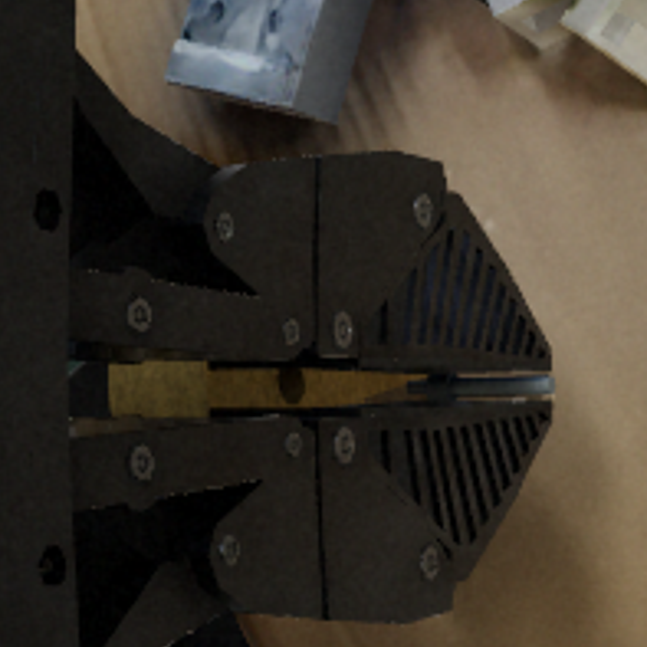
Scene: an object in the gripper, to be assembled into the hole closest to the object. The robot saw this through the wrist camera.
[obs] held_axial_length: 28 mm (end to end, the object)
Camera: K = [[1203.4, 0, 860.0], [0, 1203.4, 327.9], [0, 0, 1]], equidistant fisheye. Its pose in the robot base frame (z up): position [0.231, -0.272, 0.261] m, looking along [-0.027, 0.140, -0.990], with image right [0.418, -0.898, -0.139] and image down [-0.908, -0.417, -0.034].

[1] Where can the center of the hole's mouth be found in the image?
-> (291, 381)
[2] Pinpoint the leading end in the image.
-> (409, 387)
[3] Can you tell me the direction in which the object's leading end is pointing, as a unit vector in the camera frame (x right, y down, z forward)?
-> [-0.99, 0.02, 0.13]
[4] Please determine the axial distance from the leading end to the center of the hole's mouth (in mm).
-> 25 mm
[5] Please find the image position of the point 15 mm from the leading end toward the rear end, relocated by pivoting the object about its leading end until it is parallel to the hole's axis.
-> (482, 377)
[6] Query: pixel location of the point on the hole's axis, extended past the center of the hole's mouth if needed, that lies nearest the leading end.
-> (403, 366)
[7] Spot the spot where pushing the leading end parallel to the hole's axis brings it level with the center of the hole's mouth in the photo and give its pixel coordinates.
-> (298, 401)
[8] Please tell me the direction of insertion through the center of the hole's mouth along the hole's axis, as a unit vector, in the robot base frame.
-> [-0.53, 0.85, 0.00]
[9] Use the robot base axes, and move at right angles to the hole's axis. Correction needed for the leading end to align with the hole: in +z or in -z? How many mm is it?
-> +z, 2 mm
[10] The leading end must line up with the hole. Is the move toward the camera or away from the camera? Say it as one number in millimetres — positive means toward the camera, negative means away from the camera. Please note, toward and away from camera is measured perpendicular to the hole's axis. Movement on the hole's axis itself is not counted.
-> 1
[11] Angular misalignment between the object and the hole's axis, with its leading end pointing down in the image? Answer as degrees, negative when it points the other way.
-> -6
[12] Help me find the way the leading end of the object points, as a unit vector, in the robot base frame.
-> [-0.44, 0.90, 0.00]
